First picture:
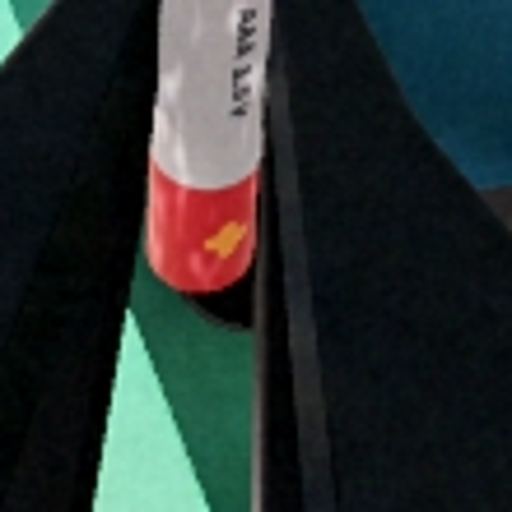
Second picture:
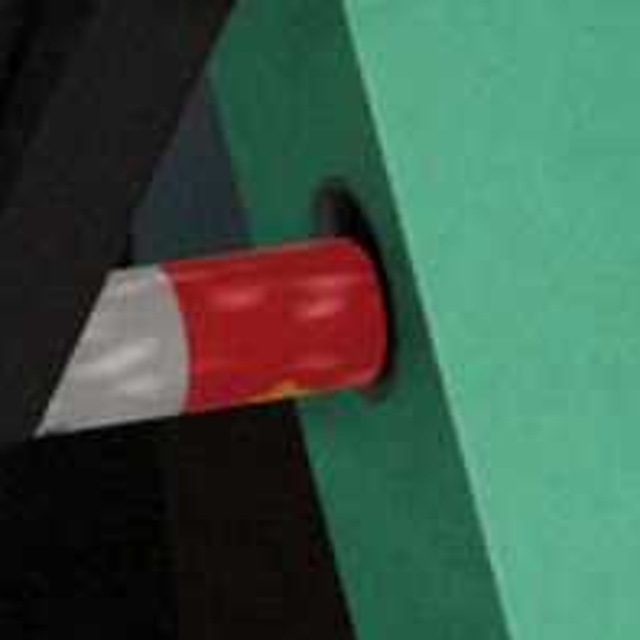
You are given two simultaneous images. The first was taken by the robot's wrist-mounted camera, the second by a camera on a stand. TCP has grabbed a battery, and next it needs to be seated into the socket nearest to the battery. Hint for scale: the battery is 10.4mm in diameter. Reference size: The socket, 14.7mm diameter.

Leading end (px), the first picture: (199, 256)
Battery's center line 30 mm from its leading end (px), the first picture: (215, 26)
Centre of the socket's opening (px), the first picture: (254, 261)
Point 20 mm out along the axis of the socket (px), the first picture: (266, 106)
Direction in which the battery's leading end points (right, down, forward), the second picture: [0.96, -0.14, 0.26]
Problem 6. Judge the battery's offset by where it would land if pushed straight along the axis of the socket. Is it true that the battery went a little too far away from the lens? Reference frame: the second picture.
No
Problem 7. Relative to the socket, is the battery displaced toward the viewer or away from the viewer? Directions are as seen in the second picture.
Toward the viewer
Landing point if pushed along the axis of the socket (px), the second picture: (382, 306)
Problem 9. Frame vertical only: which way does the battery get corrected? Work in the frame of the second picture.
Toward the top
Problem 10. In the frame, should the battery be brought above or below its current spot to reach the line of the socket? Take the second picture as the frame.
Above
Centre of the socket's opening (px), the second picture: (354, 289)
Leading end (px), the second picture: (375, 307)
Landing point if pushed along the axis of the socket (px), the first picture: (199, 260)
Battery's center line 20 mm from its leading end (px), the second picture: (101, 349)
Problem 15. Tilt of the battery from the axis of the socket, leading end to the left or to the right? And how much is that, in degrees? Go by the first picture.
Left, 1 degree
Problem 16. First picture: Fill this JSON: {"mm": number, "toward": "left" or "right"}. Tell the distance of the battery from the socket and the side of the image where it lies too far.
{"mm": 5.4, "toward": "left"}
